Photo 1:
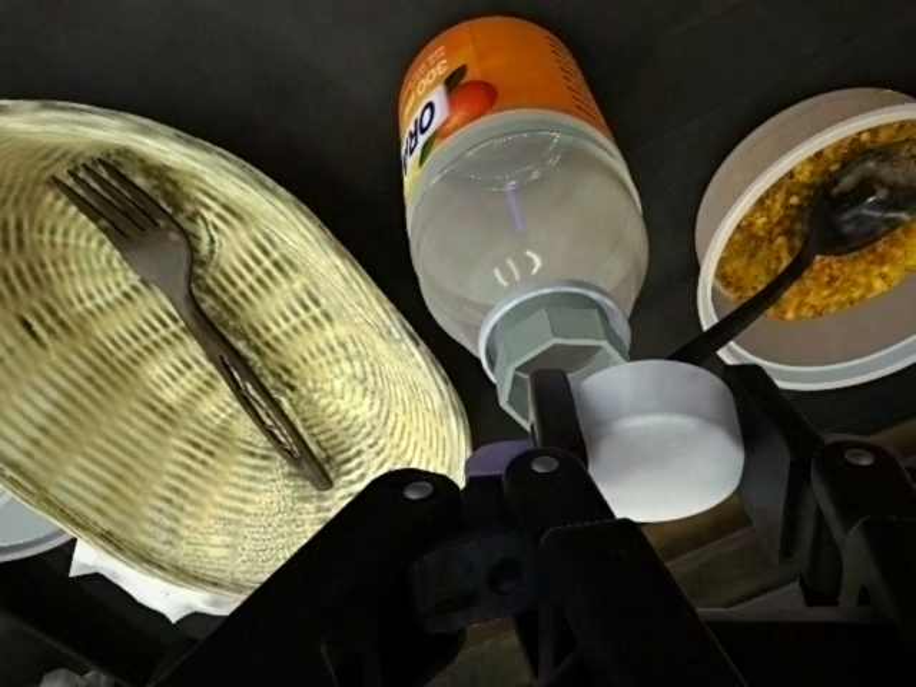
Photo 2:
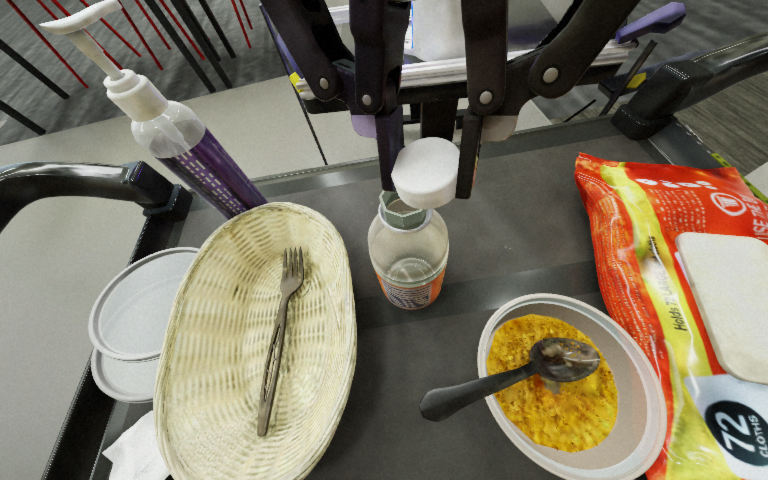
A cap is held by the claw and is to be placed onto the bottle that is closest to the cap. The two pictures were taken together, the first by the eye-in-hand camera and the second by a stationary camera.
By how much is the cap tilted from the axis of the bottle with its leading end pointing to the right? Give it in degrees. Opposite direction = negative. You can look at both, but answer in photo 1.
11

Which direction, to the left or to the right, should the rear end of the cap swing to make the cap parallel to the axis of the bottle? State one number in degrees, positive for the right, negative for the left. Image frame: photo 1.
11

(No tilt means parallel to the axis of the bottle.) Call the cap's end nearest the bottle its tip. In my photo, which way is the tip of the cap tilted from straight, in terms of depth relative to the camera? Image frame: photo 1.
Toward the camera

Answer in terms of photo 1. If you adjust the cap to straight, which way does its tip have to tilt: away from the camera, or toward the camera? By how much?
Away from the camera, 3 degrees
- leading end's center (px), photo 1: (645, 417)
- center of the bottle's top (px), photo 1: (567, 388)
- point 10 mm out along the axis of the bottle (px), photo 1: (576, 422)
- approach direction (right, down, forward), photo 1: [-0.10, -0.64, 0.77]
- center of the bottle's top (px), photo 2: (404, 196)
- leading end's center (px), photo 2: (428, 181)
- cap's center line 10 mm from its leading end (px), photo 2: (425, 168)
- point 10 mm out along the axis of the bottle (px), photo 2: (403, 184)
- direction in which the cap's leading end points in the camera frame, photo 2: [0.29, 0.41, 0.86]
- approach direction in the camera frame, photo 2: [0.11, 0.48, 0.87]
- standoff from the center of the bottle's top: 12.8 mm
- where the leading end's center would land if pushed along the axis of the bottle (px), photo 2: (427, 196)
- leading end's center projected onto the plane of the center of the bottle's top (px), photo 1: (629, 374)
